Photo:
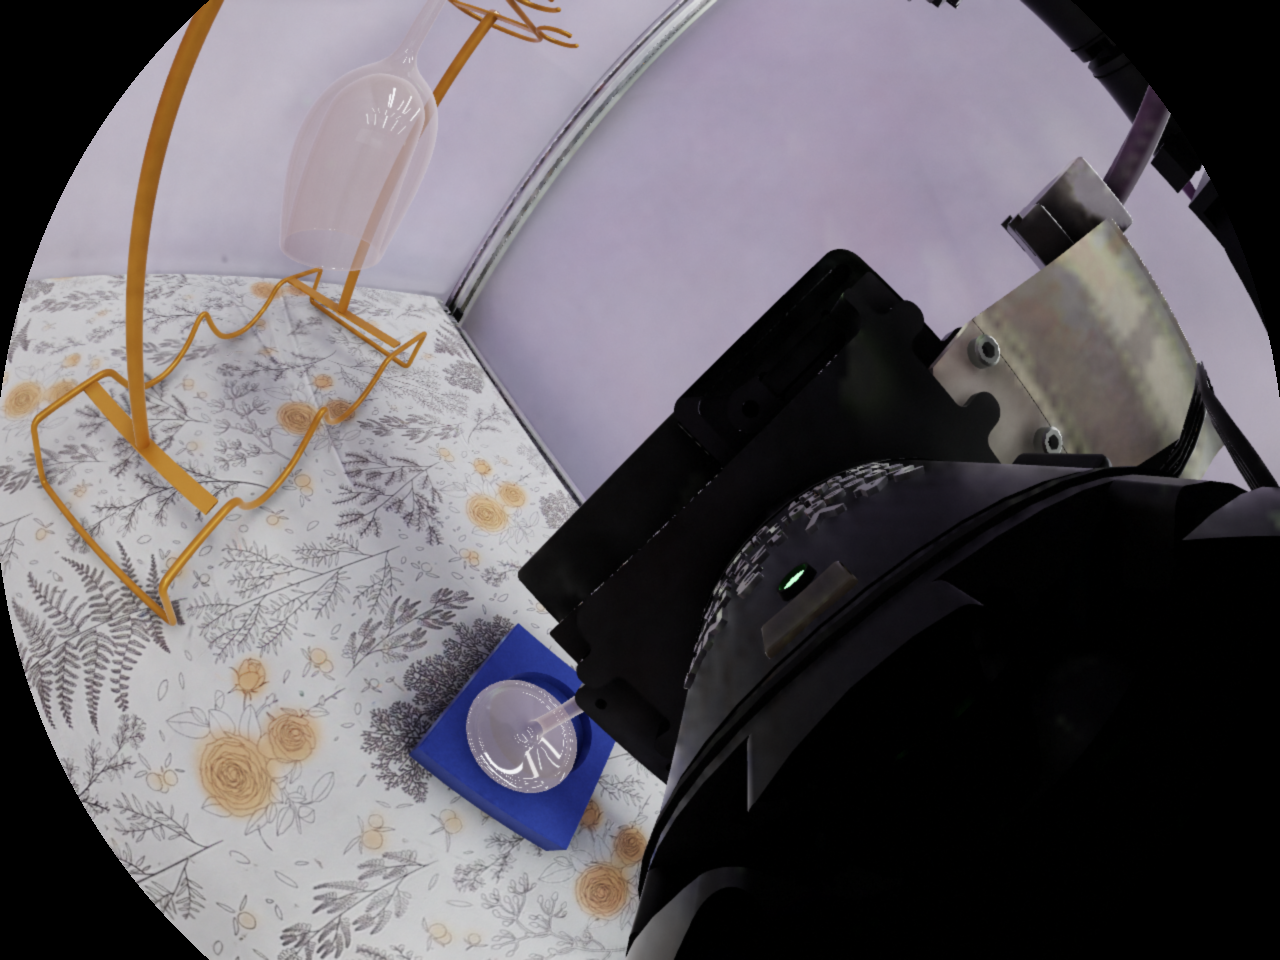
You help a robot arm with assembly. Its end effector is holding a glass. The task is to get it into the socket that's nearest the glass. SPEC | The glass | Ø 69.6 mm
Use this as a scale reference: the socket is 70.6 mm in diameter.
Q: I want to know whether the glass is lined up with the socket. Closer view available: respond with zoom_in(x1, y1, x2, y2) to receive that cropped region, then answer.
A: zoom_in(370, 570, 660, 860)
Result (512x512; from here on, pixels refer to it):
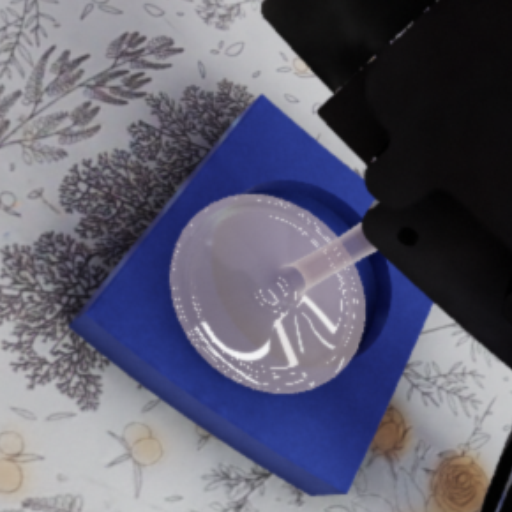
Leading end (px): (270, 292)
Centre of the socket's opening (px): (305, 271)
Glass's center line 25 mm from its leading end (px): (305, 273)
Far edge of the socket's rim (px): (374, 233)
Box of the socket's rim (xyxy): [211, 180, 390, 367]
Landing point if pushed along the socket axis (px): (262, 296)
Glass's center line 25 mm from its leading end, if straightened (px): (305, 273)

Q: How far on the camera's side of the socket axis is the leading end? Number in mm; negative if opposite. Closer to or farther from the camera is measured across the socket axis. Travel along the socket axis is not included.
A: 20

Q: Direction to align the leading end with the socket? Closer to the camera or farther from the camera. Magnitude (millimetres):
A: 20 mm farther

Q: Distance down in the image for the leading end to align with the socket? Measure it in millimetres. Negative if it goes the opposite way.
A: -1
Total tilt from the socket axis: 0°
